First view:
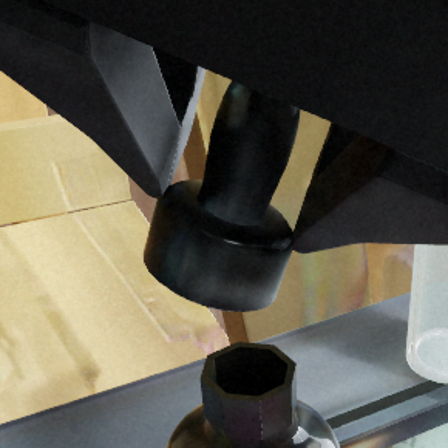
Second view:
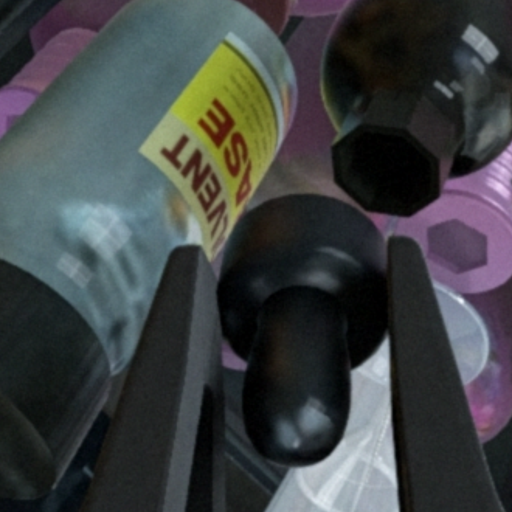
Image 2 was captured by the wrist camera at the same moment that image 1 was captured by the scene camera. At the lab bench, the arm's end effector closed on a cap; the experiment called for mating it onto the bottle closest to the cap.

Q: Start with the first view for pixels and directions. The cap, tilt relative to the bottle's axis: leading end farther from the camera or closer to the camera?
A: closer

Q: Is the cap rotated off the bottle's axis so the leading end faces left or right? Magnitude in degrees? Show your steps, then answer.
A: Leading end at [210, 278]
30 mm back along its center line: [262, 108]
If it were straight, that would be at [195, 104]
The difference has a component of 67.2 px right
At about 7.02 px/mm, that's 67.2 / 7.02 = 9.6 mm
Its back end leans asin(9.6 / 30) = 19° that way, so its leading end points left
Answer: left, 19 degrees

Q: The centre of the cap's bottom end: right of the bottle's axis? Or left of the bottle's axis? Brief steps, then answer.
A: Leading end at [210, 278], bottle at [248, 370]
Gap along the axis ≈ 19.9 mm
Pushed straight on, it lands at [218, 371]
Its miss has a component of 30.7 px left
Scale that way ≈ 5.74 px/mm
Offset = 30.7 / 5.74 = 5.3 mm
Answer: left
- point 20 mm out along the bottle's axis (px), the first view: [243, 277]
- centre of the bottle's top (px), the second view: [385, 171]
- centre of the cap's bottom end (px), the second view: [306, 262]
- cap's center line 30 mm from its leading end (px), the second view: [295, 416]
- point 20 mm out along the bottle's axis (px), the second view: [344, 263]
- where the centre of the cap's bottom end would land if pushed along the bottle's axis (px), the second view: [350, 172]
